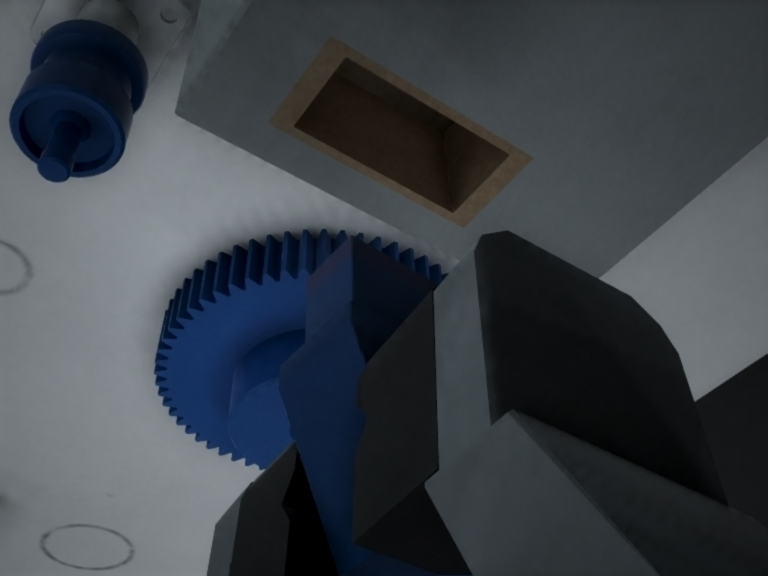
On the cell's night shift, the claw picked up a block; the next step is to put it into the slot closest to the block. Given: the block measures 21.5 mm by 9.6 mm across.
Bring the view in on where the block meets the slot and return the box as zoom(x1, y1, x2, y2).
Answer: zoom(150, 0, 600, 450)
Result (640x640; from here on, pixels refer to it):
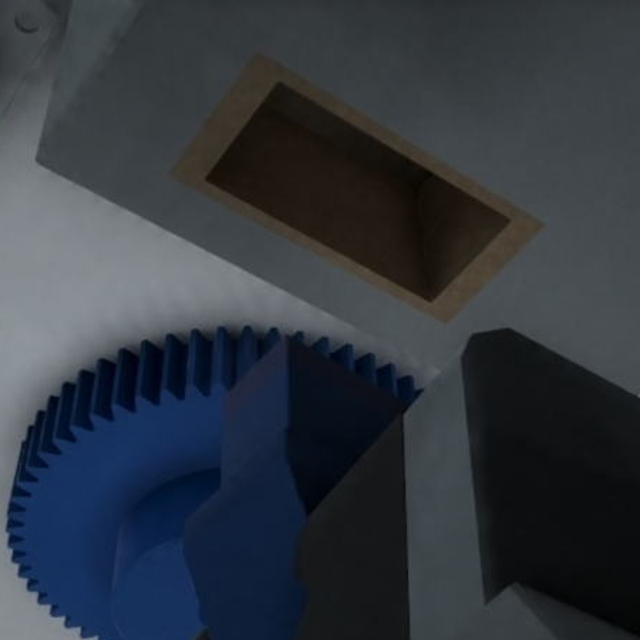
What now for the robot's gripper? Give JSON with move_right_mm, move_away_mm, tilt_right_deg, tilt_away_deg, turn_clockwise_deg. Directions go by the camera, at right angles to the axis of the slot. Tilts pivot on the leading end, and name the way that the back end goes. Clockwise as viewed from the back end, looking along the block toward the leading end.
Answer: {"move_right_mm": 0.5, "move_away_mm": -0.2, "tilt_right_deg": 0, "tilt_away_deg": 1, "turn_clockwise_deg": -4}
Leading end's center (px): (371, 430)
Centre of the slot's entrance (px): (360, 200)
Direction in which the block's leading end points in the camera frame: [-0.04, -0.70, 0.71]
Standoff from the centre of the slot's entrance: 24.7 mm
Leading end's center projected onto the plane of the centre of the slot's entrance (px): (354, 203)
